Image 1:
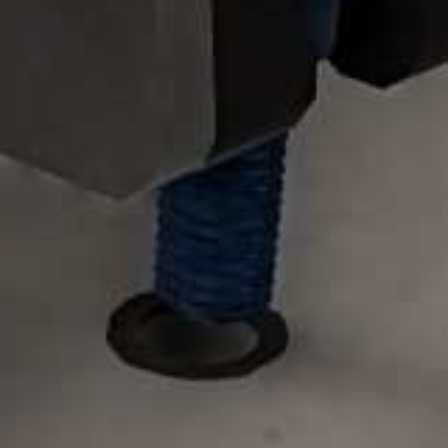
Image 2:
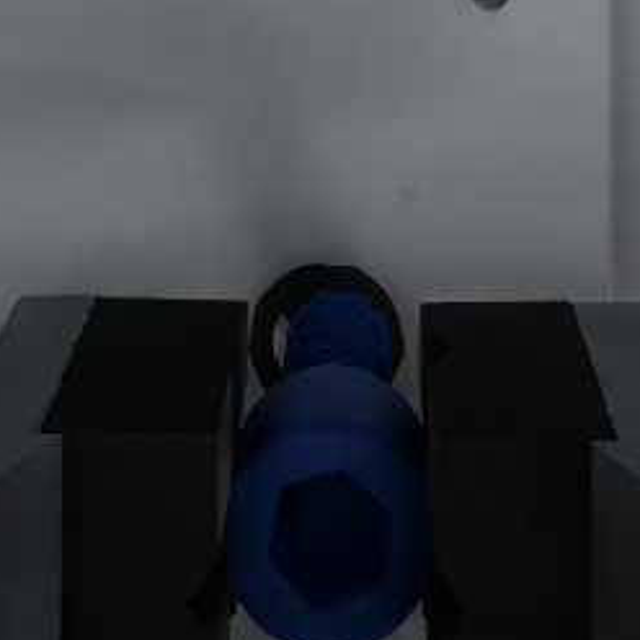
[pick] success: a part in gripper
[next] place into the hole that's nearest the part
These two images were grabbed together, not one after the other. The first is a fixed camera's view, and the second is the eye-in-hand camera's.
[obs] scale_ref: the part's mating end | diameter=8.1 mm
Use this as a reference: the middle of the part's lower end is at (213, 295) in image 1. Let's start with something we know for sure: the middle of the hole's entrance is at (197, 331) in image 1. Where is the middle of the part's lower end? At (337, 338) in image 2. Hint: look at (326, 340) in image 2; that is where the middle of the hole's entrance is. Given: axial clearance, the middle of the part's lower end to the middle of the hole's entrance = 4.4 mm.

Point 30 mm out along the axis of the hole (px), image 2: (342, 597)
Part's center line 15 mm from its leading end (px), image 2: (333, 428)
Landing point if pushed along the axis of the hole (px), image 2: (335, 311)
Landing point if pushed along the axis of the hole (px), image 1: (217, 347)
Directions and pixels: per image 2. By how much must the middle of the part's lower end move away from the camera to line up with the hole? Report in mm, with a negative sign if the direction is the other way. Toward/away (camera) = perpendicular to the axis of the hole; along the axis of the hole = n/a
+2
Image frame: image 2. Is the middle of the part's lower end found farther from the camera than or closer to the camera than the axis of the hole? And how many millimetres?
2 mm closer
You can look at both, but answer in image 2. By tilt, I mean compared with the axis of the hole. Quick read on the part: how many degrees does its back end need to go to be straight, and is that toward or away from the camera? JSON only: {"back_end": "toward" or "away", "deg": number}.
{"back_end": "away", "deg": 6}
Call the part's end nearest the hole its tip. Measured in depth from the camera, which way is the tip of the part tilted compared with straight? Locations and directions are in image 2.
Away from the camera
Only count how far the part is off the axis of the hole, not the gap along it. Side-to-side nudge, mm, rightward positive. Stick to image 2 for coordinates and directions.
-1 mm
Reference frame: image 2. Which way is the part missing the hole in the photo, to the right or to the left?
It's missing it to the right.
